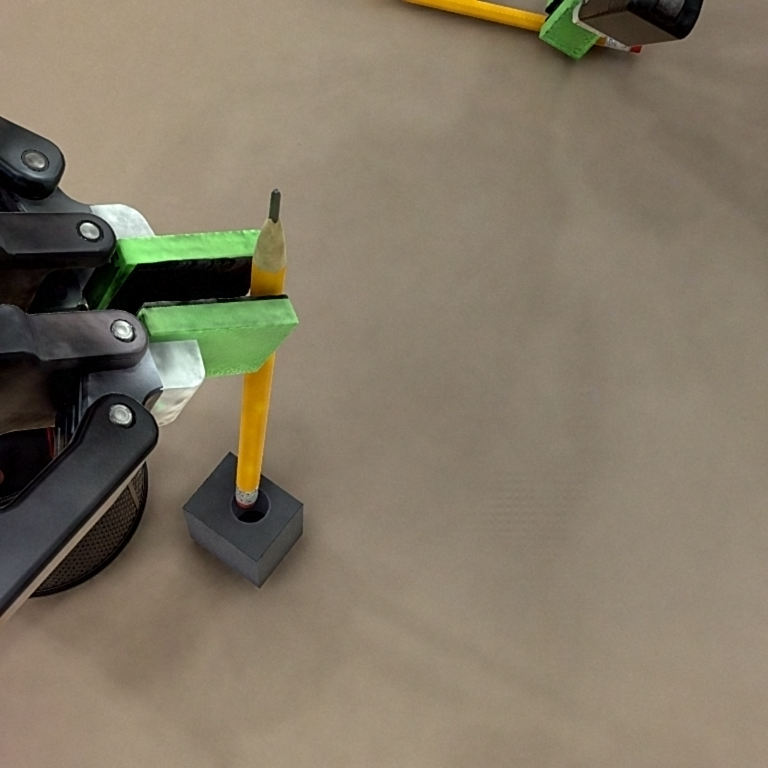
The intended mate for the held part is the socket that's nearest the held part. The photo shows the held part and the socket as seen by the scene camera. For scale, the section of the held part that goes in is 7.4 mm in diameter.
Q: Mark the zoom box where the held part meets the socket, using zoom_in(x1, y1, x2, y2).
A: zoom_in(200, 440, 300, 540)
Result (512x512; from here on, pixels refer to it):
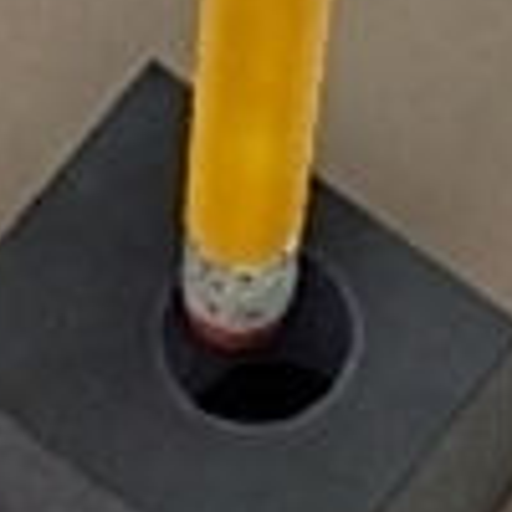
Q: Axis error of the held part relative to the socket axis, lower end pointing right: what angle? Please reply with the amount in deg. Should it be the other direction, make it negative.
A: -4
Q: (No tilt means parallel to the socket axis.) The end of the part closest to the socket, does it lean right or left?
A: It leans left.
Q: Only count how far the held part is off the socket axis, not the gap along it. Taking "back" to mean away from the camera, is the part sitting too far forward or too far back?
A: too far back
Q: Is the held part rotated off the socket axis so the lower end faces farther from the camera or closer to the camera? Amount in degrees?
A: 0 degrees
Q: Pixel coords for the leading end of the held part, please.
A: [236, 302]
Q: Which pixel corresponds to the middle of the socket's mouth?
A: [256, 333]
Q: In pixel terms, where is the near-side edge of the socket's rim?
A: [267, 424]
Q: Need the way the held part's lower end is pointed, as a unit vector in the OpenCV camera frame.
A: [-0.14, 0.42, 0.89]
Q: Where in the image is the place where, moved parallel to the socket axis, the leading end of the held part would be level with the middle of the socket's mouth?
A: [237, 309]
